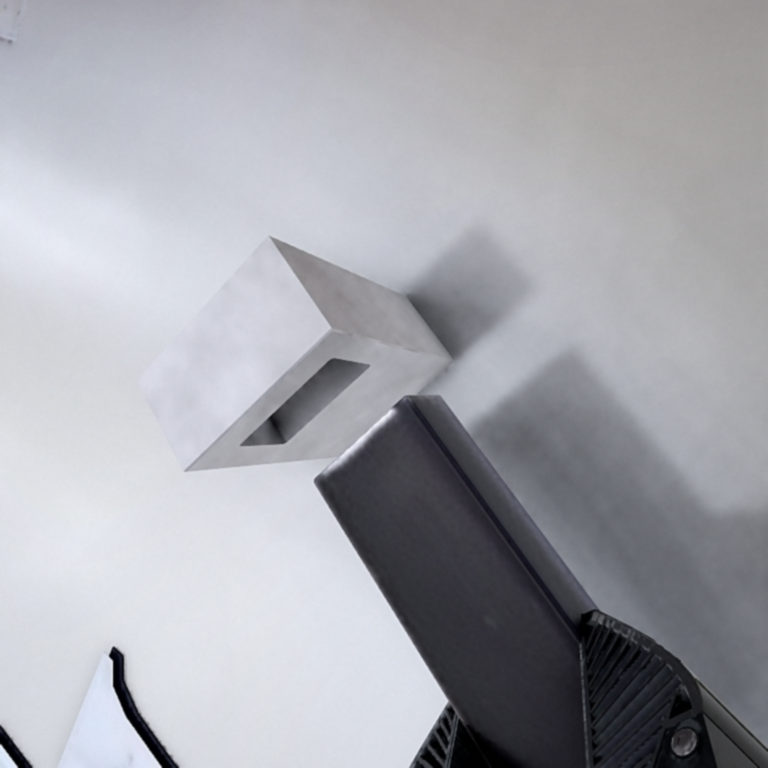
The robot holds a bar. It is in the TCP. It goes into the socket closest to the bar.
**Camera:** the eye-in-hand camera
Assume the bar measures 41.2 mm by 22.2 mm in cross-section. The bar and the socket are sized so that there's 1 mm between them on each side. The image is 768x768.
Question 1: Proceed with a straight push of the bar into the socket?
No. Turn the bar 4 degrees clockwise, as seen from its back end. Shift the bar 12.7 mm left and 5.9 mm farther from the camera. Then push it straight in.
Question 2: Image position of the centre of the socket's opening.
(306, 404)
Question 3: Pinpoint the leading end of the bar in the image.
(375, 436)
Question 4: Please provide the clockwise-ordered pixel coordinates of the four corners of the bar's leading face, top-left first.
(310, 480), (405, 393), (440, 392), (351, 471)
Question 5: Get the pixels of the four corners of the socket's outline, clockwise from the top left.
(238, 446), (331, 357), (371, 364), (284, 444)
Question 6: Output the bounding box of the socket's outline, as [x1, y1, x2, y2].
[238, 357, 371, 446]
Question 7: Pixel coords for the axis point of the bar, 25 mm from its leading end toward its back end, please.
(423, 506)
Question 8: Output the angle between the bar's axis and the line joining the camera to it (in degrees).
75
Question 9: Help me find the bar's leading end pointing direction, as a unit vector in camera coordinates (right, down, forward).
[-0.55, -0.77, 0.32]
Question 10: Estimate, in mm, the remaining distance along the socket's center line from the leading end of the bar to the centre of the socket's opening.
22.8 mm
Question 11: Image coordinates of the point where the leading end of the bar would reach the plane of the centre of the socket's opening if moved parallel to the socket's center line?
(336, 377)
